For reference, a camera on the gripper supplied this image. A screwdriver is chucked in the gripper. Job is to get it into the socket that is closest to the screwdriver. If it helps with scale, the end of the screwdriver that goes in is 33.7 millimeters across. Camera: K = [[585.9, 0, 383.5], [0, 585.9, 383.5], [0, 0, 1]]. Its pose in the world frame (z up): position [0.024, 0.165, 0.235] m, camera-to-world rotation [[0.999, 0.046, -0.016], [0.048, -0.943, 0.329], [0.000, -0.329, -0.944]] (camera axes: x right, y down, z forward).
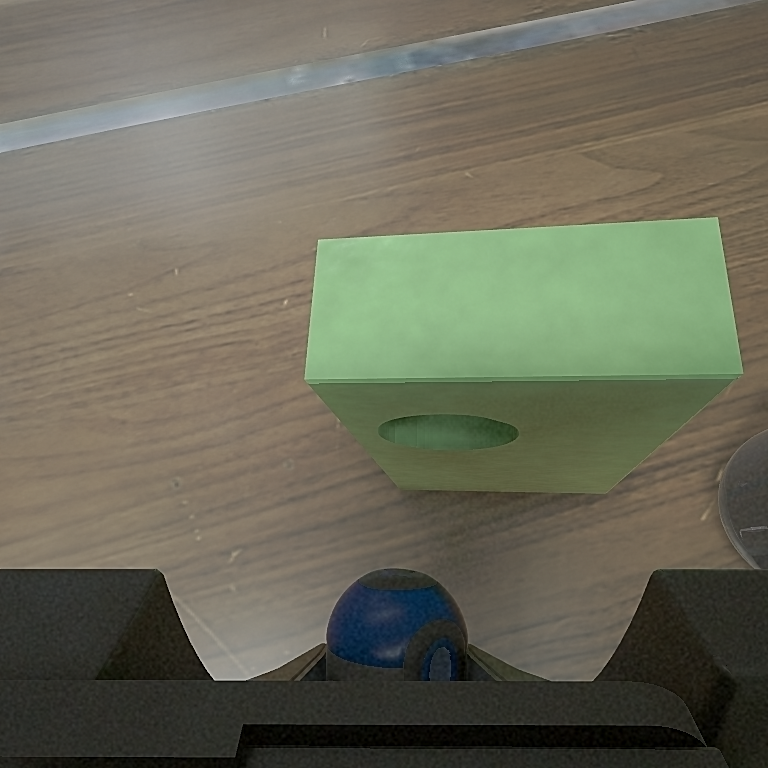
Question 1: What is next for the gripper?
Tilt the screwdriver's back end 14° towards the camera, pivoting on its leading end. Move the screwdriver 11.1 mm right and 3.6 mm towards the camera. Then slide it straight in.
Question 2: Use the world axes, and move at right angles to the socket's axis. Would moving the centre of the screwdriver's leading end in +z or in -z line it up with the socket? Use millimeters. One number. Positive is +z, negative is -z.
4.3
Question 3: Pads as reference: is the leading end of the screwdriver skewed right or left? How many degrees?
2° right
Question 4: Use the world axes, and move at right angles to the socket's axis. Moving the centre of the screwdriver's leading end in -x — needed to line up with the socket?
no
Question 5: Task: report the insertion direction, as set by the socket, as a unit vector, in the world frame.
[0.00, 1.00, 0.00]
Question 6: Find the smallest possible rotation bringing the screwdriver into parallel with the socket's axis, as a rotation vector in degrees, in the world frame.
[-14, 0, -1]
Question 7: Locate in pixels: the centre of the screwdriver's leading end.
(398, 572)
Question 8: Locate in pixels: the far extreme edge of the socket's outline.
(444, 450)
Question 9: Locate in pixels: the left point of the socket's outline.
(376, 431)
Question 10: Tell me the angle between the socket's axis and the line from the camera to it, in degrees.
75
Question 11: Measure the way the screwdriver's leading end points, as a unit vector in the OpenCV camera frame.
[0.03, -1.00, 0.09]
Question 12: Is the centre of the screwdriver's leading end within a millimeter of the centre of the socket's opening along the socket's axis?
no
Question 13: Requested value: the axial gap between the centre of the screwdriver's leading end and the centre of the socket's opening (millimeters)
33.7
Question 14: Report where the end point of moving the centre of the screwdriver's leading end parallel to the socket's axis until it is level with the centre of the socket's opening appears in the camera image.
(403, 436)
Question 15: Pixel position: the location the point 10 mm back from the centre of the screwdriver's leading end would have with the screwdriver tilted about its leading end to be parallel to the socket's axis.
(396, 616)
